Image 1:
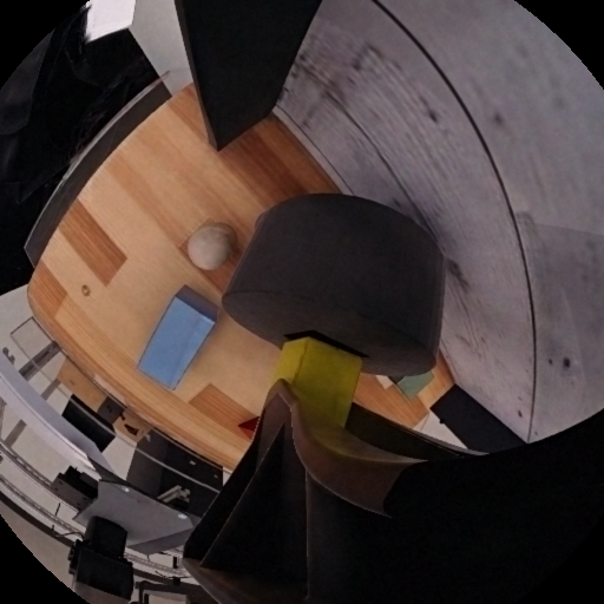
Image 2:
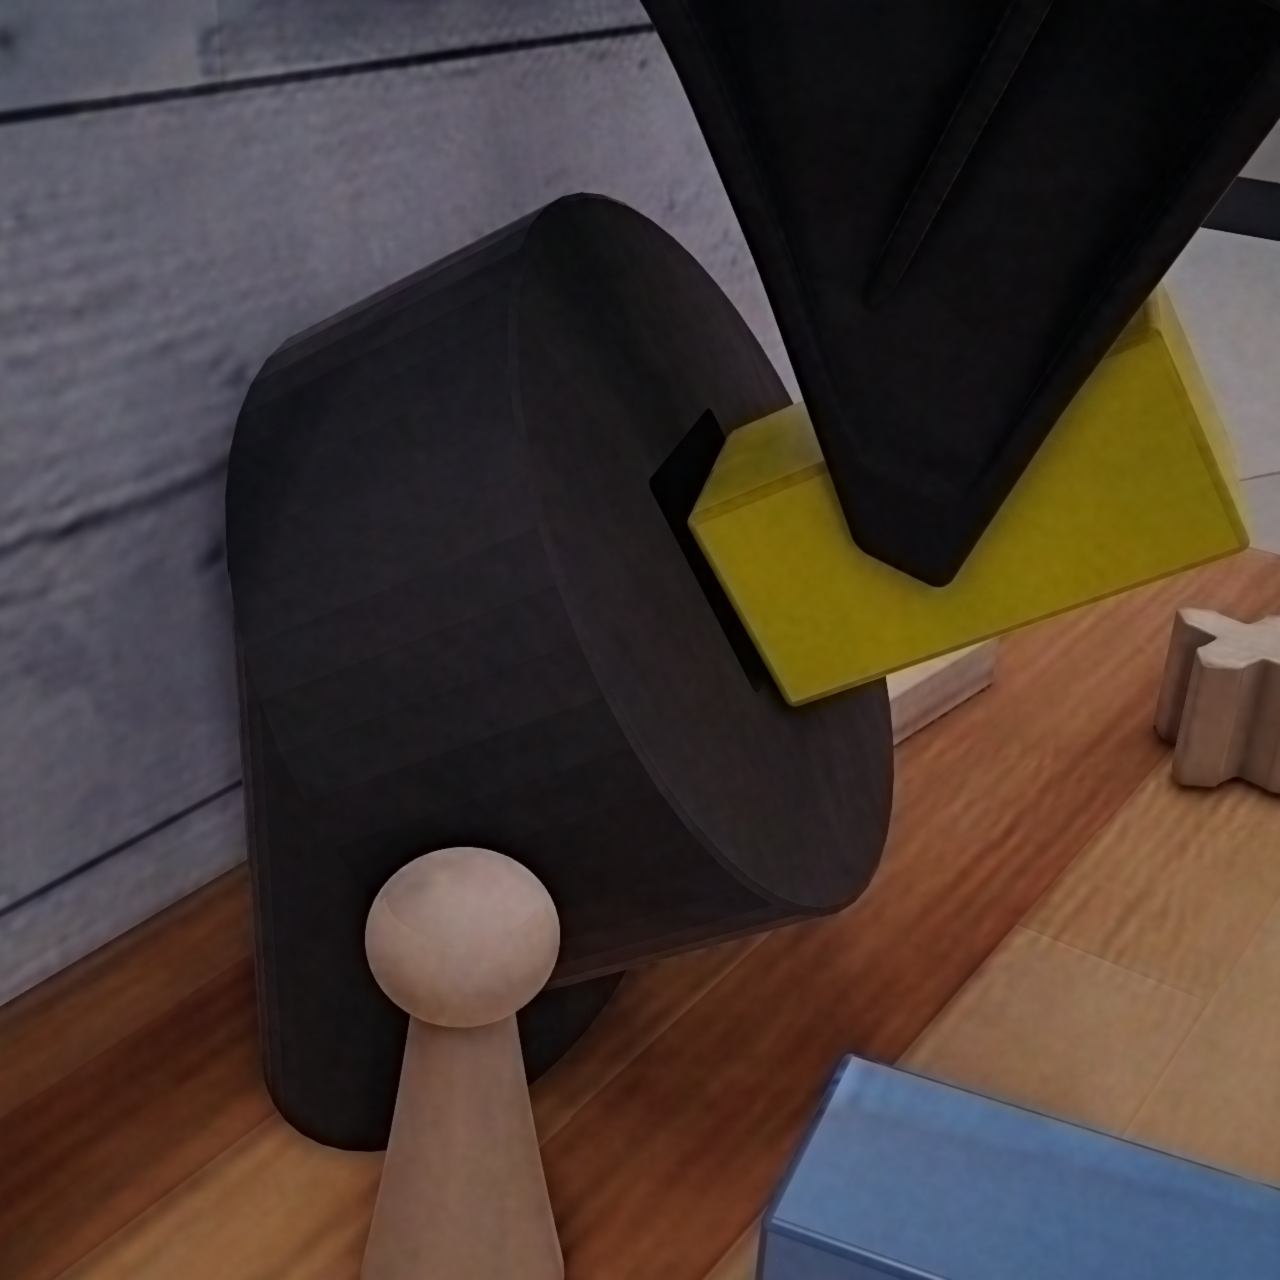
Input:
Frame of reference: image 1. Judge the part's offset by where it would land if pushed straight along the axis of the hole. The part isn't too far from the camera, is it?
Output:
Yes, it is.

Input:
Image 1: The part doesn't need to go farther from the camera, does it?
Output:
No, it doesn't.
